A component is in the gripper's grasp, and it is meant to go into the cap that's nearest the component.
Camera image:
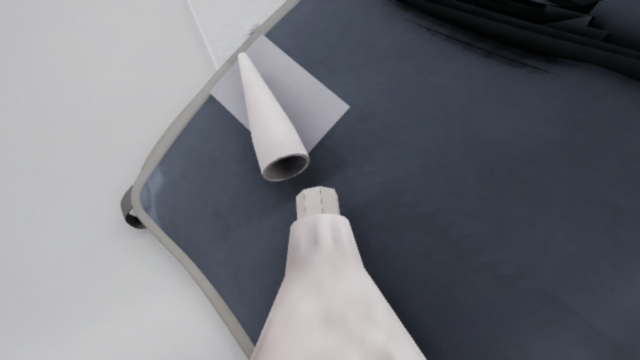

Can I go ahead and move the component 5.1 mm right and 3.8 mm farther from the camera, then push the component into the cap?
No. That move goes the wrong way. Tilt the component's tail end 15.6 degrees right and 7.0 degrees farther from the camera, pivoting on its leading end. Move the component 5.1 mm left and 3.8 mm farther from the camera. Then guide it straight in.
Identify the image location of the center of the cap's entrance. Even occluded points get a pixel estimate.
(286,168)
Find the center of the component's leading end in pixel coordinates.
(316,196)
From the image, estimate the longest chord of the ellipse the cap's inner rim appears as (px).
43
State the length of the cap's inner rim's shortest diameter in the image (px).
20
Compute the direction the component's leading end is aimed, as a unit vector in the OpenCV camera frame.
[-0.10, -0.87, 0.49]
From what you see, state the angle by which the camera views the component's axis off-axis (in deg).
63.7
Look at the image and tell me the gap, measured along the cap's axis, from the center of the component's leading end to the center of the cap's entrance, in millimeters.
13.8
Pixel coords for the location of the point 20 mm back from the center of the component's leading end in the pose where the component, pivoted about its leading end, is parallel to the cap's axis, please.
(345,263)
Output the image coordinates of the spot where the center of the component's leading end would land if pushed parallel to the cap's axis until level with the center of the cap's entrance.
(300,156)
